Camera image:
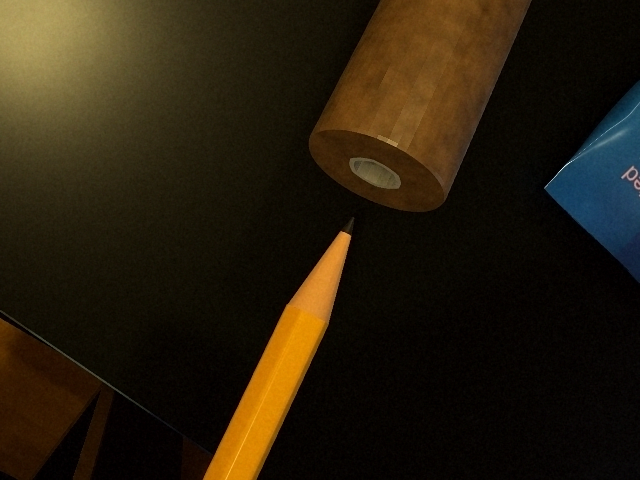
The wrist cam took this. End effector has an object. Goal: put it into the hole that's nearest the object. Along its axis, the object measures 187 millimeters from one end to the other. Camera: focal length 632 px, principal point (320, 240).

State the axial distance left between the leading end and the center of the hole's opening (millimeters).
10.2 mm
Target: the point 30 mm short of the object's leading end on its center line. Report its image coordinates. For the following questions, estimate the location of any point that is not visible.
(271, 392)
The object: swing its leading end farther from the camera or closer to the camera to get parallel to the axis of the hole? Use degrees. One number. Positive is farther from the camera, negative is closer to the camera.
7
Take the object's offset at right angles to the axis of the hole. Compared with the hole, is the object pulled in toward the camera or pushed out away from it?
Pulled in
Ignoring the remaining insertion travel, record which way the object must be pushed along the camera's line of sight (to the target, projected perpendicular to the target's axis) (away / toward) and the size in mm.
Away, 4.1 mm
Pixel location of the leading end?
(353, 217)
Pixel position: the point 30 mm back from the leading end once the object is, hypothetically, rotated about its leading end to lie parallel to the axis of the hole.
(270, 392)
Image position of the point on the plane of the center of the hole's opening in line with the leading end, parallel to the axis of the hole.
(378, 164)
